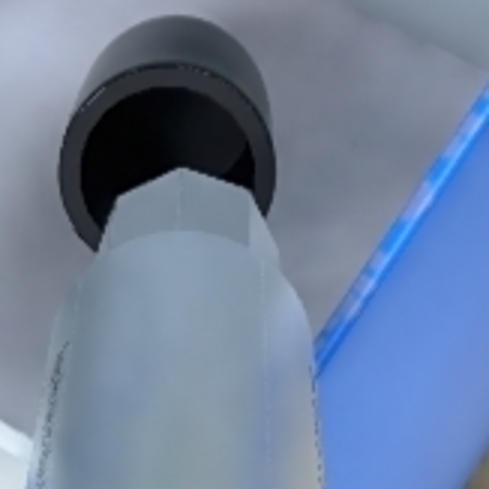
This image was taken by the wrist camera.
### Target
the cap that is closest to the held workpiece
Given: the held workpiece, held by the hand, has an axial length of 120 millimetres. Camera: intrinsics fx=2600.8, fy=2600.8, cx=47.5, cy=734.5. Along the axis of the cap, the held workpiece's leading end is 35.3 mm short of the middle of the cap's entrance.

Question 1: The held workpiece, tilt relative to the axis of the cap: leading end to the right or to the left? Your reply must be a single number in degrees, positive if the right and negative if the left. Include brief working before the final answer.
Leading end at [186, 257]
30 mm back along its center line: [179, 380]
If it were straight, that would be at [177, 354]
The difference has a component of 2.4 px to the right
At about 12.78 px/mm, that's 2.4 / 12.78 = 0.2 mm
Its rear end leans asin(0.2 / 30) = 0° that way
Answer: 0
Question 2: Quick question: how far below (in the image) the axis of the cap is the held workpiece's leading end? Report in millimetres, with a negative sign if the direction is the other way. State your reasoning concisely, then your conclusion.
Leading end at [186, 257], cap at [167, 175]
Gap along the axis ≈ 35.3 mm
Pushed straight in, it lands at [193, 169]
Its miss has a component of 5.7 px toward the top of the picture
Scale that way ≈ 9.89 px/mm
Offset = 5.7 / 9.89 = 0.6 mm
Answer: -0.6
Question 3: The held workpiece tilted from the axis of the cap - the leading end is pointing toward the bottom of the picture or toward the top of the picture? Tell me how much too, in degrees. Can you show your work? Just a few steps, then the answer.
Leading end at [186, 257]
30 mm back along its center line: [179, 380]
If it were straight, that would be at [177, 354]
The difference has a component of 26.0 px toward the bottom of the picture
At about 12.35 px/mm, that's 26.0 / 12.35 = 2.1 mm
Its rear end leans asin(2.1 / 30) = 4° that way, so its leading end points toward the top of the picture
Answer: Up, 4°
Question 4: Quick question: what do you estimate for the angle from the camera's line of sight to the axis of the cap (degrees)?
13°
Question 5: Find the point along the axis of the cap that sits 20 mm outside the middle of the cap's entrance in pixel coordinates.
[160, 222]
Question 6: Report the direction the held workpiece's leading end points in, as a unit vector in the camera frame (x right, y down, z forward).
[0.06, -0.48, 0.87]
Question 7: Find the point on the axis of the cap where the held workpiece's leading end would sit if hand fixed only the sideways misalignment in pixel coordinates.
[155, 263]
